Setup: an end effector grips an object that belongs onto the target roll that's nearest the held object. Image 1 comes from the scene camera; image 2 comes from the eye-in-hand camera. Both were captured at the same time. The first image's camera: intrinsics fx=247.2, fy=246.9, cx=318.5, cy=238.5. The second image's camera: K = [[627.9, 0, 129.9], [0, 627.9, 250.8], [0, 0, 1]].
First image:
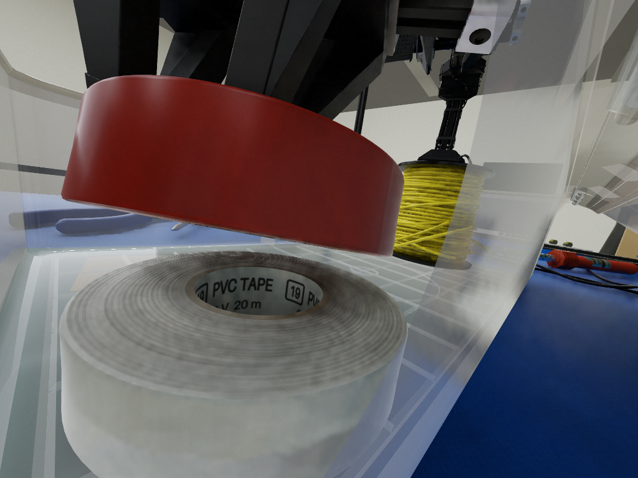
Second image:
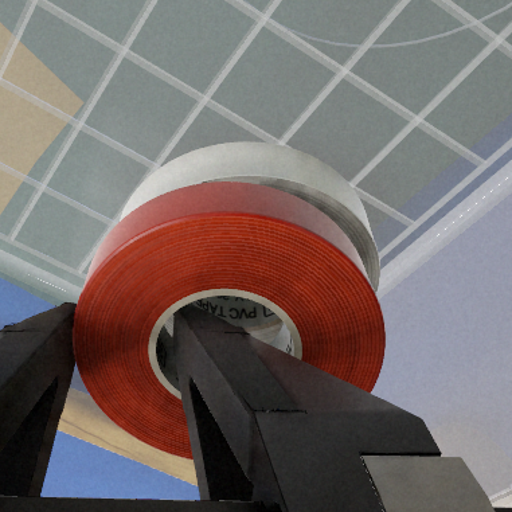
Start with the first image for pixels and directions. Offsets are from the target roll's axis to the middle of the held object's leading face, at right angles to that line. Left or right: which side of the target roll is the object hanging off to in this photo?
left
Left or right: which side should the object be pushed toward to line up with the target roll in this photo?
right
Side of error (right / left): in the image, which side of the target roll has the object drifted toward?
Left
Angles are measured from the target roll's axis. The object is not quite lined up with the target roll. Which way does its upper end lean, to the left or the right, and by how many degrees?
To the right, 4°
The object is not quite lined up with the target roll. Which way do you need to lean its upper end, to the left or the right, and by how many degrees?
To the left, 4°
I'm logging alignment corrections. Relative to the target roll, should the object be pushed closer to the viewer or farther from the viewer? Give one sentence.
It should be pushed closer to the viewer.
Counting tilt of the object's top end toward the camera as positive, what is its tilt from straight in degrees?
-11°
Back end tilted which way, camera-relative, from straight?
Away from the camera.
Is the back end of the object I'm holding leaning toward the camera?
No.
